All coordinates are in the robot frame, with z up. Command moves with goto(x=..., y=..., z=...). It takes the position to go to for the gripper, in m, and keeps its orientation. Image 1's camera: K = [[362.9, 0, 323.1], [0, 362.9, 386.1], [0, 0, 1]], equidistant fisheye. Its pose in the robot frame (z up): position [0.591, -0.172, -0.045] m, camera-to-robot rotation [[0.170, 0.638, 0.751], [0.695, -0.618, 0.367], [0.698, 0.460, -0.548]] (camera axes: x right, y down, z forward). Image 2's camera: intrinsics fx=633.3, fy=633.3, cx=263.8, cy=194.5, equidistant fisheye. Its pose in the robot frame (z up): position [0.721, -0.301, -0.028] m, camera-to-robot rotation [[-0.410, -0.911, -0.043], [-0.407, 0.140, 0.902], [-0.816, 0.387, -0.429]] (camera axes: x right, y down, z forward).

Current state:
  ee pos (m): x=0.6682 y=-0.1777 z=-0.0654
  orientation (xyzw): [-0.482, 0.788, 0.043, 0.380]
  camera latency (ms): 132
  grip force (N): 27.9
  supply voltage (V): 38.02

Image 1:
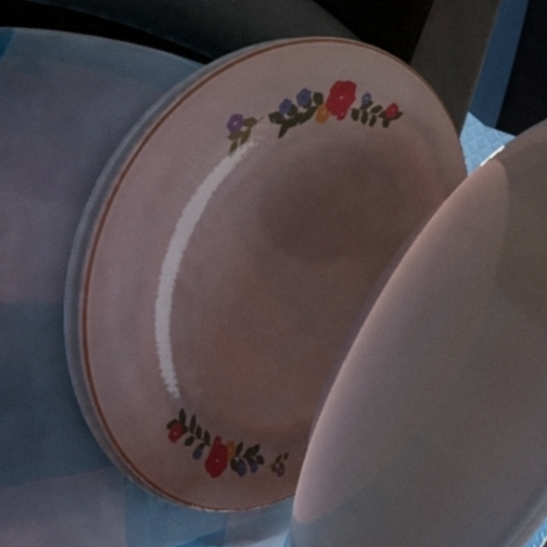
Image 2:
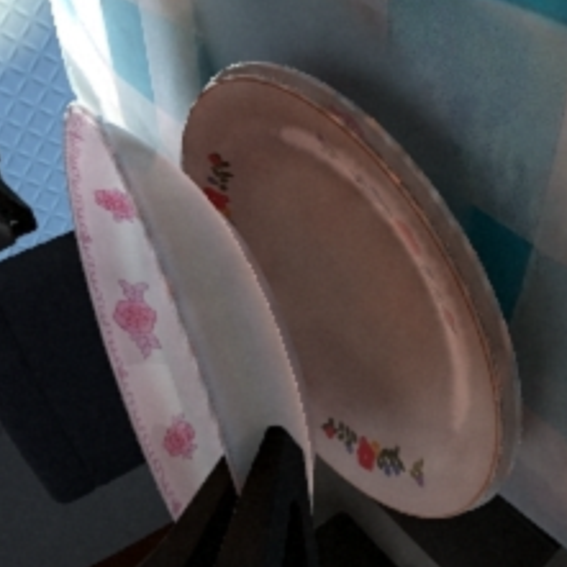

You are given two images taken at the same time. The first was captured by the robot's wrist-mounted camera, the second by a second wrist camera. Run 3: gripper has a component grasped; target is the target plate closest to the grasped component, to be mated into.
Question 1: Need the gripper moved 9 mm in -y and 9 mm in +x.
goto(x=0.6772, y=-0.1867, z=-0.0654)
